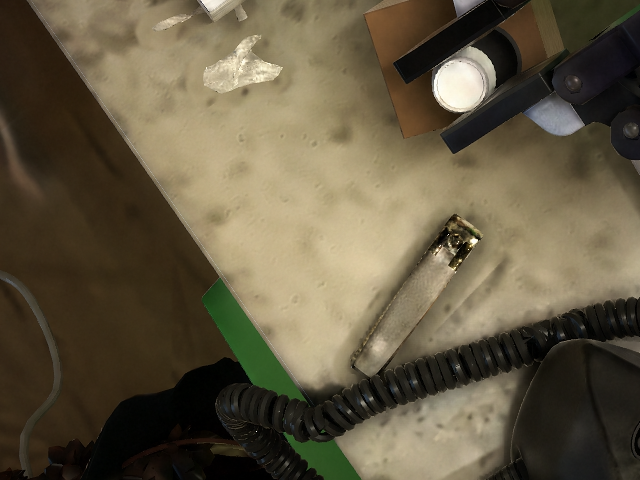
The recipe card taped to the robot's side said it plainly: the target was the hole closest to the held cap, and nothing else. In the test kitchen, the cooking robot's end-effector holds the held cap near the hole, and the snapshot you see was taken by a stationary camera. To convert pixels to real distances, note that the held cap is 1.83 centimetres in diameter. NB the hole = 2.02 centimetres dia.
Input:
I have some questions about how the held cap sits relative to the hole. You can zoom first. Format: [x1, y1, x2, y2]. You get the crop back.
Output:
[370, 10, 540, 180]
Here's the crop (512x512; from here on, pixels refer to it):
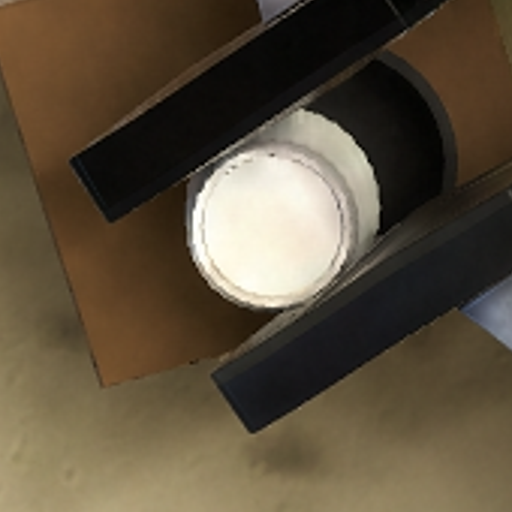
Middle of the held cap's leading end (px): [283, 205]
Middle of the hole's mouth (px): [340, 157]
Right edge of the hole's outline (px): [447, 164]
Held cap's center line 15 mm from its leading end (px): [274, 221]
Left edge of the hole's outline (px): [234, 151]
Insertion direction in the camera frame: [0.29, -0.28, 0.91]
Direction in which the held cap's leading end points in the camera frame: [0.13, -0.18, 0.98]
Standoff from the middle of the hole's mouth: 7.9 mm
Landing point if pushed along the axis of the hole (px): [301, 187]
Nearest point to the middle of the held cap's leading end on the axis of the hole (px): [322, 174]
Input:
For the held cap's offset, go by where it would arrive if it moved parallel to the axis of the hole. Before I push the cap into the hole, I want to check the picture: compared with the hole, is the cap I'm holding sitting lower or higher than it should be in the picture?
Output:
lower
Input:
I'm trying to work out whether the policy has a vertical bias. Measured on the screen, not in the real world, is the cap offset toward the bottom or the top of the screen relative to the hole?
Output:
Bottom
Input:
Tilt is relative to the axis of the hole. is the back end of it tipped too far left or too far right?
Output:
right
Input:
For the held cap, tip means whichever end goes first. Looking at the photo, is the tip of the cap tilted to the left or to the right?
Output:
To the left.
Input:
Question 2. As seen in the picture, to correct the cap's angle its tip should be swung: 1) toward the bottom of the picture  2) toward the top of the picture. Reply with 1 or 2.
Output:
2
